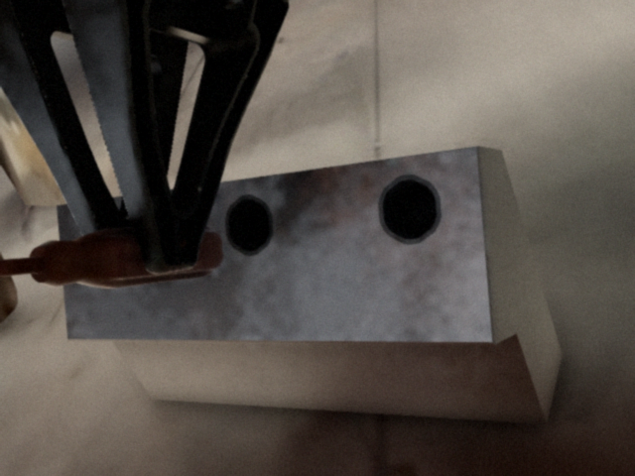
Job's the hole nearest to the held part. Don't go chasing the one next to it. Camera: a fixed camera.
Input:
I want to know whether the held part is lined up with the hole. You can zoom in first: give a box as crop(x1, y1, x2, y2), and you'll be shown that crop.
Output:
crop(50, 150, 310, 410)
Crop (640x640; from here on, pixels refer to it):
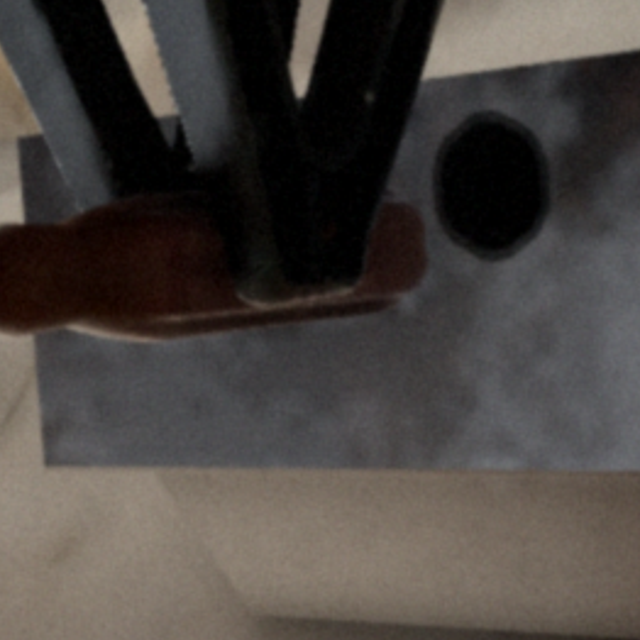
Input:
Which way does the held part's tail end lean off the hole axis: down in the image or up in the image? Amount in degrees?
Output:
0.1° up
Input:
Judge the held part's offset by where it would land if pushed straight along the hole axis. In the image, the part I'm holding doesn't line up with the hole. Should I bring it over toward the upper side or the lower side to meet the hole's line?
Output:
upper
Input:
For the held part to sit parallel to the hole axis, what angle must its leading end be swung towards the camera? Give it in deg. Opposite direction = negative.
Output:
1.1
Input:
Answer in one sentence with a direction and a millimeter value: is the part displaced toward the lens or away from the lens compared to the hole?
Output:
It is displaced 4 mm away from the lens.
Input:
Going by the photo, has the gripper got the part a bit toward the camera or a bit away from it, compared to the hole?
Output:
A bit away from the camera, 4 mm.
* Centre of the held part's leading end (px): [390, 246]
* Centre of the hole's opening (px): [490, 185]
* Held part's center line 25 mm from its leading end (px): [229, 260]
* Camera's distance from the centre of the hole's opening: 21.2 cm
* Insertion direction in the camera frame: [0.53, -0.04, 0.85]
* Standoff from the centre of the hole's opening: 14 mm
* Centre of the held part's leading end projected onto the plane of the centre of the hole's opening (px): [469, 239]
